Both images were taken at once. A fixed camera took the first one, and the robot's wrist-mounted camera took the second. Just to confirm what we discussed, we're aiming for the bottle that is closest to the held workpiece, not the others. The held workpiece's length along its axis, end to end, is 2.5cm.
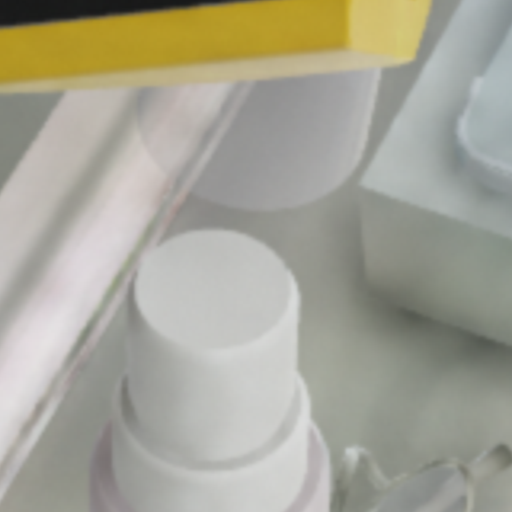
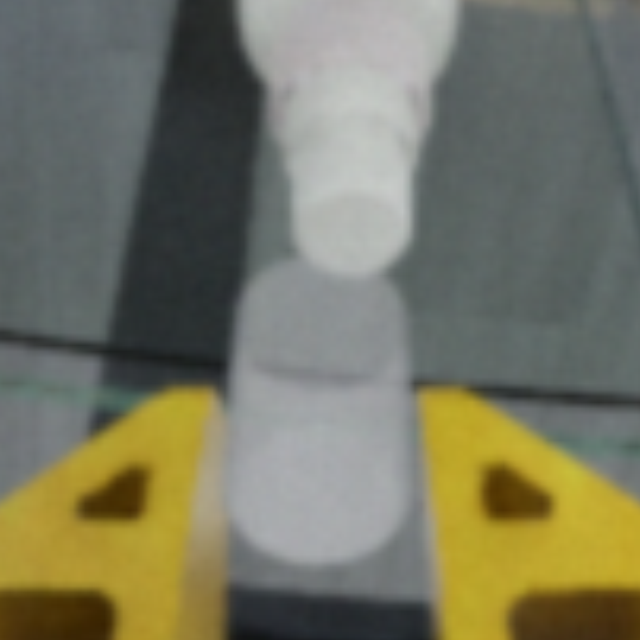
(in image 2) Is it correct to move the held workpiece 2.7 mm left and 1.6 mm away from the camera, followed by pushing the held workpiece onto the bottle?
Not yet. That move goes the wrong way. Tilt the held workpiece's back end 6° away from the camera, pivoting on its leading end. Move the held workpiece 2.7 mm right and 1.6 mm away from the camera. Then guide it straight on.
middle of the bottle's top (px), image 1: [213, 287]
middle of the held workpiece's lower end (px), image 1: [251, 120]
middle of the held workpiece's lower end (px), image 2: [321, 325]
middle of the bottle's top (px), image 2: [350, 234]
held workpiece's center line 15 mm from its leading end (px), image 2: [318, 427]
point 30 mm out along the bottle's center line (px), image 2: [348, 445]
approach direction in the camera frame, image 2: [0.01, -0.47, 0.88]
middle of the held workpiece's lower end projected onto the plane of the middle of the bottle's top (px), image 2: [324, 222]
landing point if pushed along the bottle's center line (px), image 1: [245, 266]
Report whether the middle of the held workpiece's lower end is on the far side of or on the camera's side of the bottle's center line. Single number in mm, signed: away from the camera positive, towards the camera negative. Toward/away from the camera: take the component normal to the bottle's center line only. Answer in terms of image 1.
2.2
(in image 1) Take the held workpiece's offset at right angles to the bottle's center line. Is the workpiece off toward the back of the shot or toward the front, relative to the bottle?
Toward the back
